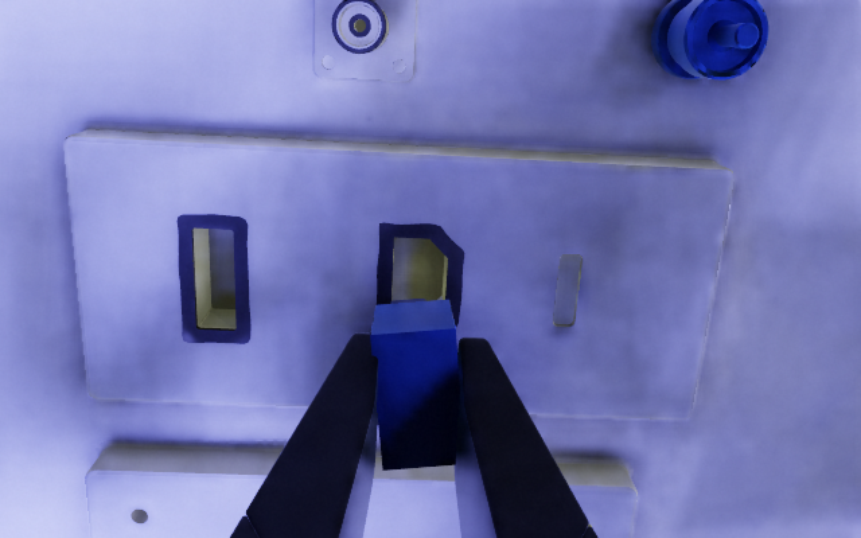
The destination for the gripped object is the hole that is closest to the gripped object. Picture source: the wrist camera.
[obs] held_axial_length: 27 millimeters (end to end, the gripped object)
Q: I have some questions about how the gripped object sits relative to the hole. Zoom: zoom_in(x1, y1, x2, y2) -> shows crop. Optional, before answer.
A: zoom_in(250, 170, 610, 530)
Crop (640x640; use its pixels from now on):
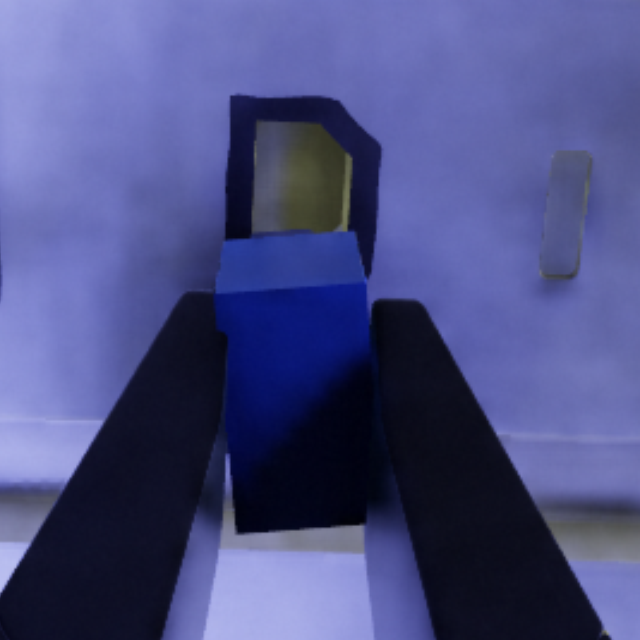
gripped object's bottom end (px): [296, 308]
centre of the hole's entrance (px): [301, 209]
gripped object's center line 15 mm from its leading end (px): [298, 360]
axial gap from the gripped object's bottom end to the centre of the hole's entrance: 5.4 mm
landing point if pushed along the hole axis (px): [296, 287]
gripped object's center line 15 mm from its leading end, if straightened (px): [298, 375]
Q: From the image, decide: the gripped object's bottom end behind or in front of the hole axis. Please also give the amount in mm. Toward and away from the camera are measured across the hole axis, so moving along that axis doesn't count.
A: 8.7 mm behind
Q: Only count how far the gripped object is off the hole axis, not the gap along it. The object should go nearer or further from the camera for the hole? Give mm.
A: Nearer, 8.7 mm.
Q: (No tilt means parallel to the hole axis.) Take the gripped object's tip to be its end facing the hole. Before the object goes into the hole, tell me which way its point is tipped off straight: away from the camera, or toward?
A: Away
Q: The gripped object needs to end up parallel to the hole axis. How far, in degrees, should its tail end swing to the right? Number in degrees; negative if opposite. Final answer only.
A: 0
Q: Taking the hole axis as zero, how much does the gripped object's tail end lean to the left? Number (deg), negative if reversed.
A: 0
